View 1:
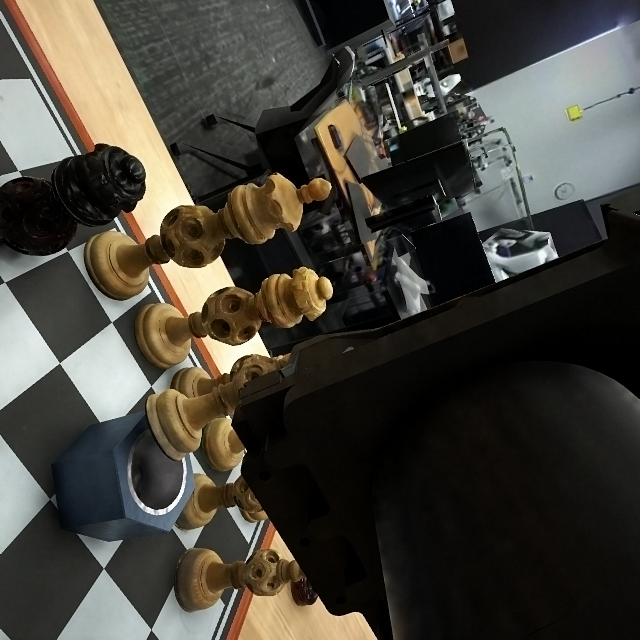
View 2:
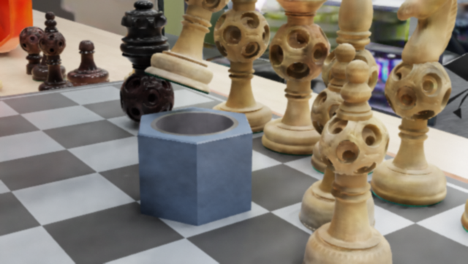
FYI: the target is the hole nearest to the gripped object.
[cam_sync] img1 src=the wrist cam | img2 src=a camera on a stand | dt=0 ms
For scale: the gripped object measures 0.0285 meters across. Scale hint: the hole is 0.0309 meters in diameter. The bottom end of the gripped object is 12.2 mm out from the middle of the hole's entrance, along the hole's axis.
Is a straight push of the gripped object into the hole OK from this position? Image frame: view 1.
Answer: No. Swing the gripped object's back end 13° down in the image and 19° towards the camera, pivoting on its leading end. Shift the gripped object 15.8 mm down in the image and 7.5 mm away from the camera. Then slide it straight in.
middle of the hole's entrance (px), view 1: (158, 470)
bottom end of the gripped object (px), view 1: (163, 428)
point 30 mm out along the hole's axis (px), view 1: (218, 457)
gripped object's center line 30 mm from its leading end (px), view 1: (232, 395)
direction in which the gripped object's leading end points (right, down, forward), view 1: [-0.90, 0.44, -0.02]
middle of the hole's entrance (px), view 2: (194, 122)
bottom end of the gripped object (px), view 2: (176, 84)
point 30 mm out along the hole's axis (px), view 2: (193, 47)
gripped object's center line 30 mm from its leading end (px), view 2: (198, 15)
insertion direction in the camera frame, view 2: [-0.01, 0.95, 0.30]
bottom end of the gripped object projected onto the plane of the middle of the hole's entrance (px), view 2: (177, 112)
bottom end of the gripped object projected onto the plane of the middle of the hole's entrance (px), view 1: (140, 434)

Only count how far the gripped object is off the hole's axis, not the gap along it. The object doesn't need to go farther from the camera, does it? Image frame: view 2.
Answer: No, it doesn't.

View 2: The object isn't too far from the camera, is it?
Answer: Yes, it is.
